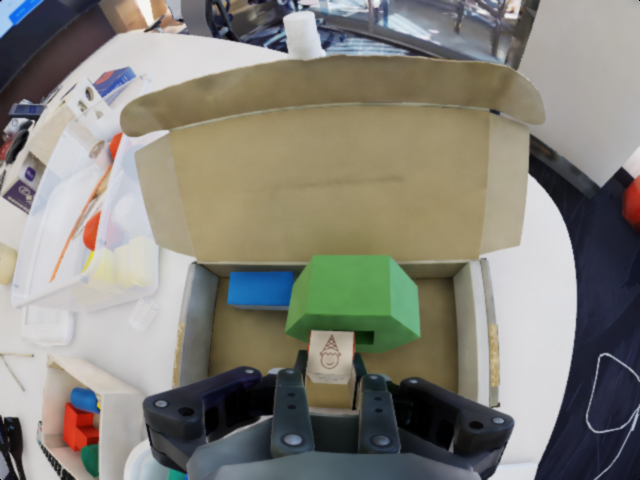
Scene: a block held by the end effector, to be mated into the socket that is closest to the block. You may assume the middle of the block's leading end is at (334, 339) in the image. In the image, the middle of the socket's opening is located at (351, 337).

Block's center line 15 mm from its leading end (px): (332, 360)
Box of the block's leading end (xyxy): [310, 329, 355, 346]
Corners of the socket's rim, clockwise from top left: (325, 329), (374, 331), (373, 344), (331, 343)
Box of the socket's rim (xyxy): [325, 329, 374, 344]
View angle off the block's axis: 69 degrees
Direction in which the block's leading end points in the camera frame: [0.10, -0.75, 0.65]
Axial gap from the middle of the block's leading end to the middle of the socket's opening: 2.4 mm
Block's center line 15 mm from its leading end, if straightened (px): (332, 360)
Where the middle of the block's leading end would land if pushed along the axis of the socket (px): (334, 335)

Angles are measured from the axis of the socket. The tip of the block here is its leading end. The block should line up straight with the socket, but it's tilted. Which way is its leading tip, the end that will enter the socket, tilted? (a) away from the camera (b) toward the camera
a

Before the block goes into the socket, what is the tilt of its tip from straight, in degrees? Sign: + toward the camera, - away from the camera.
-4°

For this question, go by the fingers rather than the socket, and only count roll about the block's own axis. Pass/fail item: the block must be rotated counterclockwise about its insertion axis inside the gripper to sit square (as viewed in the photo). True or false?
False

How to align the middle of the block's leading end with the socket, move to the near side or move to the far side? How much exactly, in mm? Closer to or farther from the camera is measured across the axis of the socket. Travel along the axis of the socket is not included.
Unclear from this view: probably between 2.0 mm to the near side and 8.0 mm to the far side. A closer look or another angle would help.

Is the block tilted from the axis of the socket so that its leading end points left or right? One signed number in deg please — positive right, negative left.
-1
